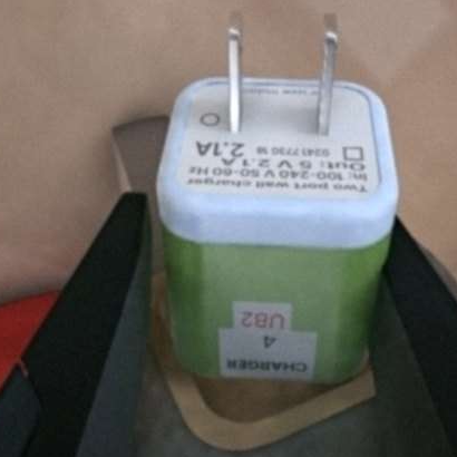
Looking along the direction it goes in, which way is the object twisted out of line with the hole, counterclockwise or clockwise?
It's twisted 29° clockwise out of line.
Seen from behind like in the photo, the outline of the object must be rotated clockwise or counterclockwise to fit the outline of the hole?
counterclockwise
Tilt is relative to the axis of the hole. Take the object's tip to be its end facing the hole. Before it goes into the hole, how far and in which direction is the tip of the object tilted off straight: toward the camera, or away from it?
2° away from the camera
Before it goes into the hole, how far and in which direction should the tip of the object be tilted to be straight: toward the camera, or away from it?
2° toward the camera
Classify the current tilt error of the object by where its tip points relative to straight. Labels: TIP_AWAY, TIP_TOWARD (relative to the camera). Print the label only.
TIP_AWAY
